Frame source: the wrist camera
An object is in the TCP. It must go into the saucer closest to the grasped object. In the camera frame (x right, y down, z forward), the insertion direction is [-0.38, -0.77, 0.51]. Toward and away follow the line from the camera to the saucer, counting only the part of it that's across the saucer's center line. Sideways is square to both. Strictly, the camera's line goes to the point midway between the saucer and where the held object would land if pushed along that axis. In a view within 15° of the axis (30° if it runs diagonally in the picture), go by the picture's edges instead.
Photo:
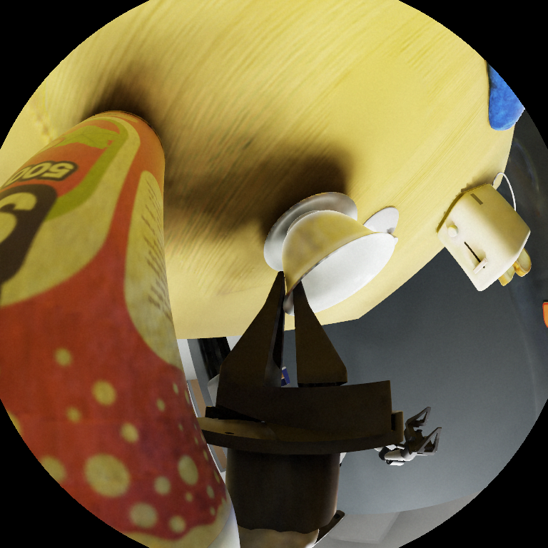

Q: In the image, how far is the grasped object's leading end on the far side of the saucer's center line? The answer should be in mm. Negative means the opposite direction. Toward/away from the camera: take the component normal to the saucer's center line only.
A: -17.5
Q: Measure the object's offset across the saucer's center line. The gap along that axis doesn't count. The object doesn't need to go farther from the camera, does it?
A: Yes, it does.
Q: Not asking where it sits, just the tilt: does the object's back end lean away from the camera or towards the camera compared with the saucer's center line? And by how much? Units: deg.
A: away, 1°
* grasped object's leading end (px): (307, 228)
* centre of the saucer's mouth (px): (314, 237)
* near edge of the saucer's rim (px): (294, 210)
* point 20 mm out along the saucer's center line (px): (326, 254)
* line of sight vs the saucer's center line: 56°
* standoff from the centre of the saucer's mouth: 0.5 mm
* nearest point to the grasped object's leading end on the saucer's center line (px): (315, 238)
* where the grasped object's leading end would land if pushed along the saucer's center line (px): (307, 228)
